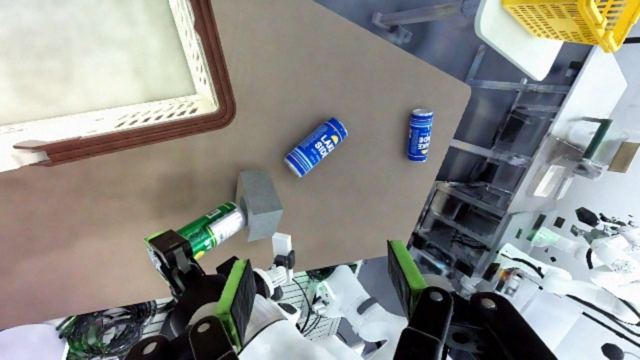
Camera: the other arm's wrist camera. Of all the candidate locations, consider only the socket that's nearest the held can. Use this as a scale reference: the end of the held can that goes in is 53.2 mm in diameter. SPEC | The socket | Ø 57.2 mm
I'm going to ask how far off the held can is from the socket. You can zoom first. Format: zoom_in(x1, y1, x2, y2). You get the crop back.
zoom_in(130, 150, 280, 300)
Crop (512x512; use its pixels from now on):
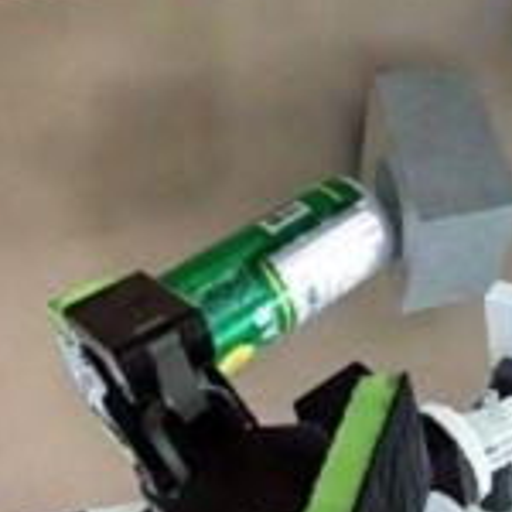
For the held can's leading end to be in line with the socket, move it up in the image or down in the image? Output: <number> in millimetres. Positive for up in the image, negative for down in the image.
1.9
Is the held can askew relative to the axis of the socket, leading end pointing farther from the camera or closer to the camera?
Farther
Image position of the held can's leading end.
(362, 217)
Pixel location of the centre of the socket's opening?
(388, 208)
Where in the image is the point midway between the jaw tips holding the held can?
(100, 345)
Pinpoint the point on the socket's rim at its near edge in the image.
(400, 206)
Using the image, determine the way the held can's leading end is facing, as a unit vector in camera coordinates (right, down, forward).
[0.56, -0.41, 0.72]
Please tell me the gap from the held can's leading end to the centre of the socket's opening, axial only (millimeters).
12.9
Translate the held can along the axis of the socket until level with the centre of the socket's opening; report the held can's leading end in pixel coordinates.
(387, 212)
